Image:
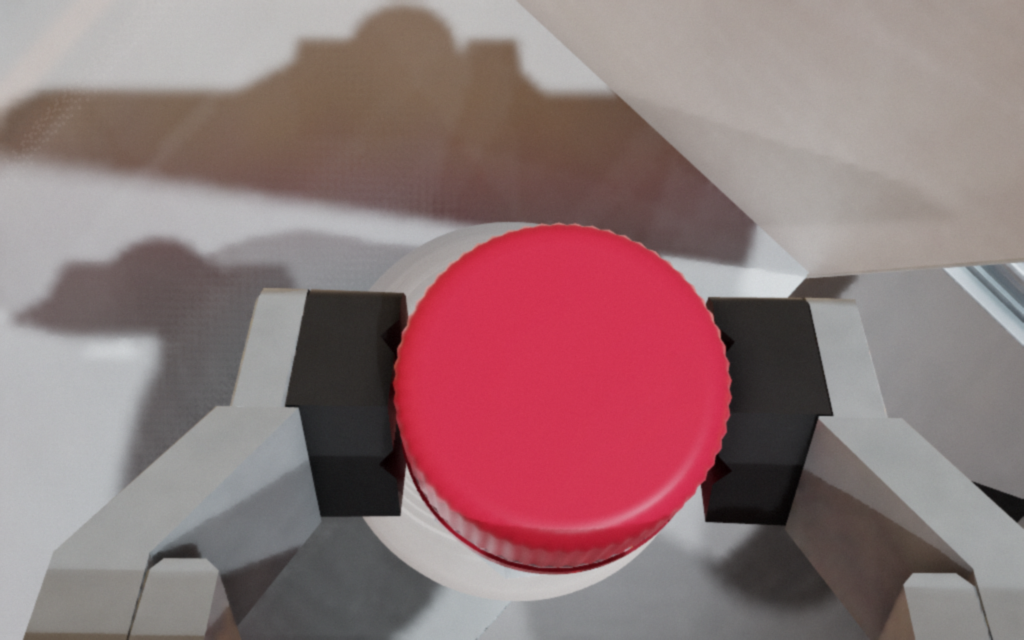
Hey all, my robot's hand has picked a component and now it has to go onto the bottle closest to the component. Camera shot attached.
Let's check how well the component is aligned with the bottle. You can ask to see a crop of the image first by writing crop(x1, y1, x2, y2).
crop(310, 130, 820, 640)
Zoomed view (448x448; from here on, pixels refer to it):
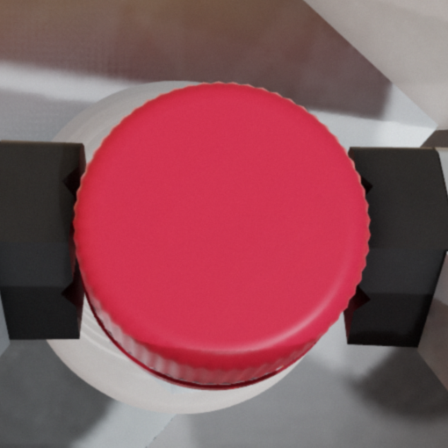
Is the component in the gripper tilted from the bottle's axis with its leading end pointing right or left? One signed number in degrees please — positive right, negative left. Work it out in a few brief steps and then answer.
Leading end at (211, 257)
20 mm back along its center line: (222, 220)
If it were straight, that would be at (226, 277)
The difference has a component of 3.3 px left
At about 9.8 px/mm, that's 3.3 / 9.8 = 0.3 mm
Its tail end leans asin(0.3 / 20) = 1° that way, so its leading end points right
Answer: 1
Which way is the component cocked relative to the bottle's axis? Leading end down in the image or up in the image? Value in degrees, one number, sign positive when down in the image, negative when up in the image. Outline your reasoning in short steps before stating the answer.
Leading end at (211, 257)
20 mm back along its center line: (222, 220)
If it were straight, that would be at (226, 277)
The difference has a component of 56.5 px up in the image
At about 9.81 px/mm, that's 56.5 / 9.81 = 5.8 mm
Its tail end leans asin(5.8 / 20) = 17° that way, so its leading end points down in the image
Answer: 17
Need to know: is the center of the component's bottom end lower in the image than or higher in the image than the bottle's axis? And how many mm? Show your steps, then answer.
Leading end at (211, 257), bottle at (203, 293)
Gap along the axis ≈ 4.3 mm
Pushed straight on, it lands at (209, 253)
Its miss has a component of 39.5 px up in the image
Scale that way ≈ 7.99 px/mm
Offset = 39.5 / 7.99 = 4.9 mm
Answer: 4.9 mm higher
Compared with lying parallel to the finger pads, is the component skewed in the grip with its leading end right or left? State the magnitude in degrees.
2 degrees left
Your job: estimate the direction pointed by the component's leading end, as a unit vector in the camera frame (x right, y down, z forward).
[-0.02, 0.27, 0.96]
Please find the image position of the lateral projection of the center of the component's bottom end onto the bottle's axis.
(205, 298)
